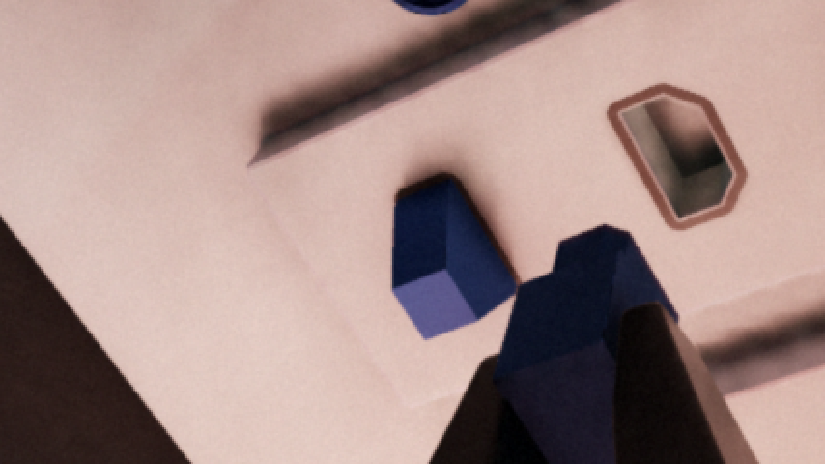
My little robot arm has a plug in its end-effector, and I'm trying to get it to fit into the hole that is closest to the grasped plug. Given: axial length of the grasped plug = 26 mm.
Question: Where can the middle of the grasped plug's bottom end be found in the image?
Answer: (623, 286)
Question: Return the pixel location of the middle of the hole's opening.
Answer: (682, 154)
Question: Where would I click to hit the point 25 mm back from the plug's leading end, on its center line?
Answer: (599, 433)
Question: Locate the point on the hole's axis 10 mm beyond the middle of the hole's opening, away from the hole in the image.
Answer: (679, 190)
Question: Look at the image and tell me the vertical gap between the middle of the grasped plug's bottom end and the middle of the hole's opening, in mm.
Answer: 38.8 mm
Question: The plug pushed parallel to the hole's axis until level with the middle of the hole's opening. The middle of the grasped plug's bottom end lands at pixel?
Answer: (647, 129)
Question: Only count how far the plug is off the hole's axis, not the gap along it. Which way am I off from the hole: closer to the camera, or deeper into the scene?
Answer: Closer to the camera.
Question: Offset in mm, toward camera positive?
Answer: 3.2 mm
